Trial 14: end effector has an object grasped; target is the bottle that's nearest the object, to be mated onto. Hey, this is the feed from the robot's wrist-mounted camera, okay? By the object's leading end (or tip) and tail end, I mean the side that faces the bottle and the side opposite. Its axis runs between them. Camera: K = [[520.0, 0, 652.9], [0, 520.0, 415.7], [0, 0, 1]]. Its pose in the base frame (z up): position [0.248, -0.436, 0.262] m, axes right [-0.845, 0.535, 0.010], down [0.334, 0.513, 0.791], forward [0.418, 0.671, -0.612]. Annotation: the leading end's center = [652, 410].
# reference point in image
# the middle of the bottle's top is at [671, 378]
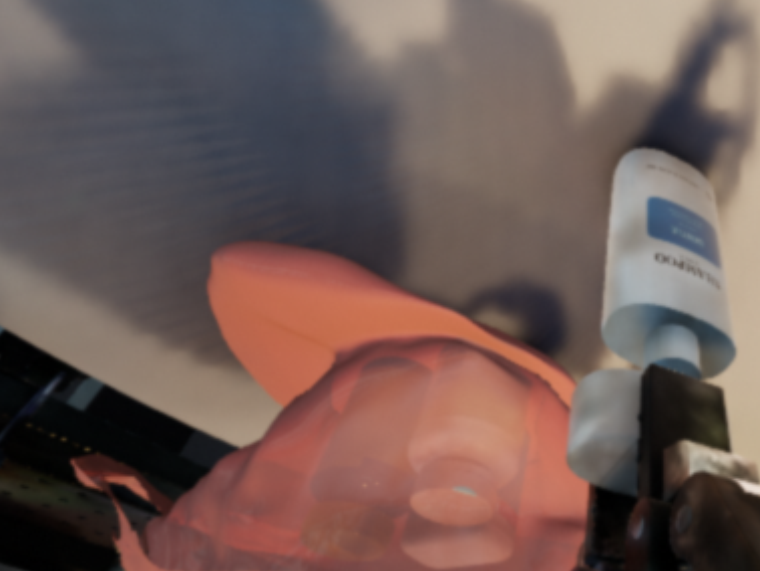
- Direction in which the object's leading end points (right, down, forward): [-0.02, -0.79, 0.61]
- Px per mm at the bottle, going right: 3.3
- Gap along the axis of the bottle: 17.1 mm
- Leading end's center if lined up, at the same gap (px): [673, 422]
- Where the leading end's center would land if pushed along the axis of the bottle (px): [652, 365]
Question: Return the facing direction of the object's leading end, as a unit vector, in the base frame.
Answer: [0.00, -0.01, -1.00]
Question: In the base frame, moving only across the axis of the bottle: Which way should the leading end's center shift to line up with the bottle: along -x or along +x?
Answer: -x
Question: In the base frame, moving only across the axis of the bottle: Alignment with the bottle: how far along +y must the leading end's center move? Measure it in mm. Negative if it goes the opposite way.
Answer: 8.0
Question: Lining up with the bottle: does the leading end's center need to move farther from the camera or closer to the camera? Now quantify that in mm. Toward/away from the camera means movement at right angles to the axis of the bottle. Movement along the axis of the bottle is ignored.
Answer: Farther, 5.9 mm
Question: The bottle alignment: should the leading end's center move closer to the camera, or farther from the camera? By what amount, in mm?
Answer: Farther, 5.9 mm
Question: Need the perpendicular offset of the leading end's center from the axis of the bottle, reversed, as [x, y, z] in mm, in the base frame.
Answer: [-1.9, 8.0, 0.0]
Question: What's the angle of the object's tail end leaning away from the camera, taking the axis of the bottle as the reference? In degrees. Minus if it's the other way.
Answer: 0
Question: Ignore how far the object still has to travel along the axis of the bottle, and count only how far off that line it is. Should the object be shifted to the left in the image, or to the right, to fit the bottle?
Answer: It should be shifted to the right.
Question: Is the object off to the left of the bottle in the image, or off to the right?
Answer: It's off to the left.
